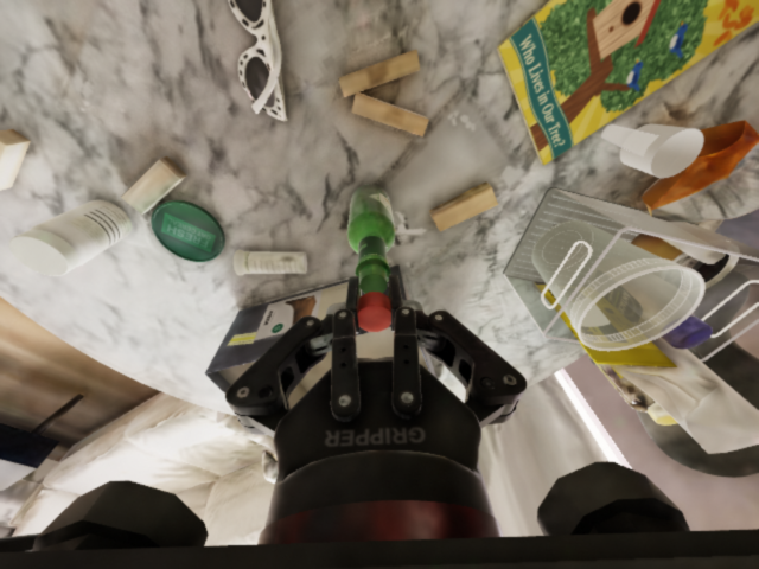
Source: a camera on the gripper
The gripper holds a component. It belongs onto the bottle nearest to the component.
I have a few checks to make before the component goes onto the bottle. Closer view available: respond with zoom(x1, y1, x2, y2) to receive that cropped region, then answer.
zoom(320, 240, 440, 360)
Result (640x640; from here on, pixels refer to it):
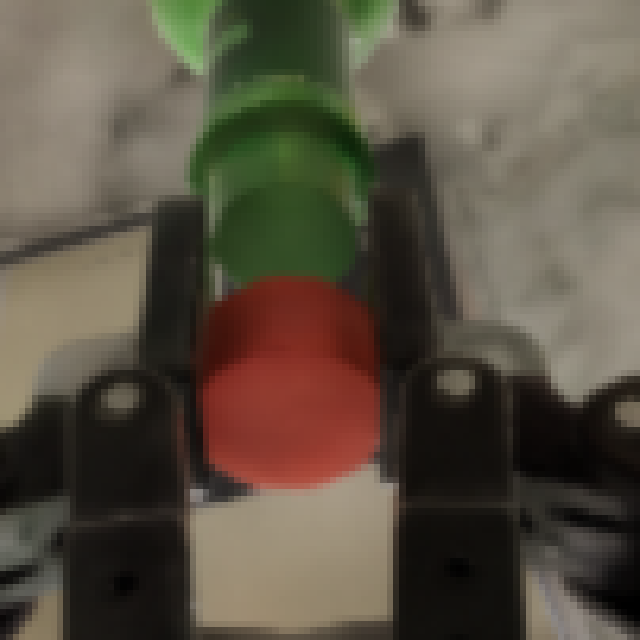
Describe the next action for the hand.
Swing the component's tail end 3 deg away from the viewer, pivoting on its leading end. Shift the component 0.6 mm toward the viewer. Then guide it straight on.
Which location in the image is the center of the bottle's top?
[284, 243]
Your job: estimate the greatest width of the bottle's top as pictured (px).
145 px
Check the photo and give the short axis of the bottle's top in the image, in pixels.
116 px
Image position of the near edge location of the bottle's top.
[282, 182]
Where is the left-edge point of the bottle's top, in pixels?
[210, 245]
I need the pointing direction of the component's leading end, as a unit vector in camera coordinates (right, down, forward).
[-0.03, -0.55, 0.83]
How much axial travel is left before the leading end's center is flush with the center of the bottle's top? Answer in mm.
21.8 mm
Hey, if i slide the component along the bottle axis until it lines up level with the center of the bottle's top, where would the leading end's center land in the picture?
[286, 247]
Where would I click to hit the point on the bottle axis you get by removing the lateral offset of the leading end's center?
[287, 345]
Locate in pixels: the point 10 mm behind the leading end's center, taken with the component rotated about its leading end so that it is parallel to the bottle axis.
[291, 402]
